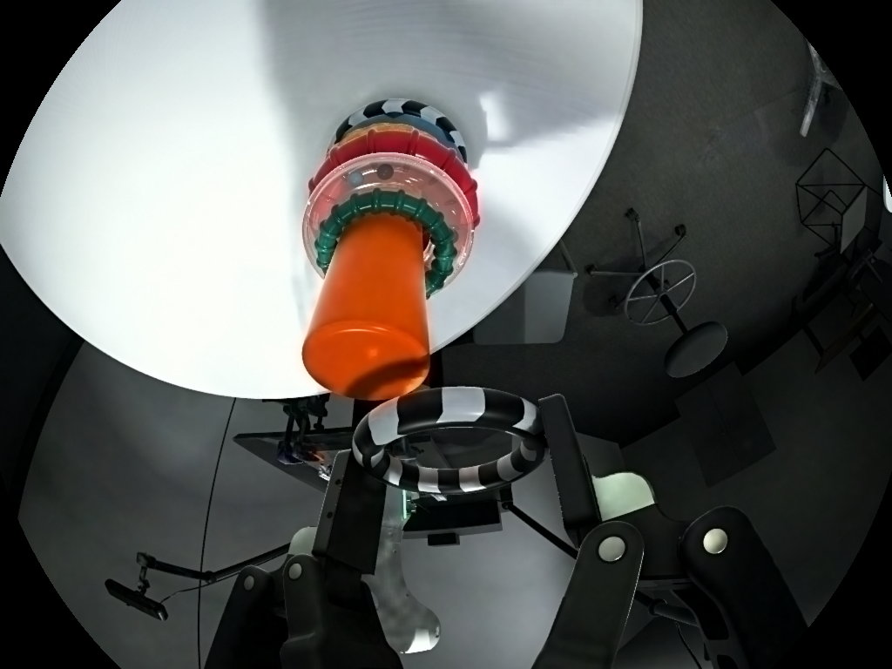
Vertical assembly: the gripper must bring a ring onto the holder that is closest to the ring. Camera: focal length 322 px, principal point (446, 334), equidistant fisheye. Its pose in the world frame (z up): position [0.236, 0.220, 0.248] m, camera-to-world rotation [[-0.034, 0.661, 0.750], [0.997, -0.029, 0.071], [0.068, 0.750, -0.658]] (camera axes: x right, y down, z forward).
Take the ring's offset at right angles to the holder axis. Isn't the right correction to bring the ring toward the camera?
Yes
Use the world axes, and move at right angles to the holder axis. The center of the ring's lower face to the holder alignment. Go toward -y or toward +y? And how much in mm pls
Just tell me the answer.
-y, 26 mm
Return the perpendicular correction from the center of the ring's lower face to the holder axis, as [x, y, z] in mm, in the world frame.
[-13.6, -25.9, 0.0]
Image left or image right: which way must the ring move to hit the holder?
Image left
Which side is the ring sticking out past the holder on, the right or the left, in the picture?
right
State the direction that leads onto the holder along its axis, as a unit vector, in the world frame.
[0.00, 0.00, -1.00]
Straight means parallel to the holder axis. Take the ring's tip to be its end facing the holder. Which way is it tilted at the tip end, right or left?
right
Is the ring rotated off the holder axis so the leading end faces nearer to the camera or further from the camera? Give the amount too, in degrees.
further, 5 degrees
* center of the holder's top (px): (364, 372)
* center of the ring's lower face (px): (451, 438)
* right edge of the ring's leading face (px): (537, 435)
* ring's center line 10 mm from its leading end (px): (453, 467)
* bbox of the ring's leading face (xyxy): [359, 381, 542, 472]
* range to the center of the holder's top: 9.9 cm
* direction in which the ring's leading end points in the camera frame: [-0.04, -0.69, 0.72]
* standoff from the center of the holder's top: 17 mm
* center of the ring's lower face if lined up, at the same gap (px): (360, 421)
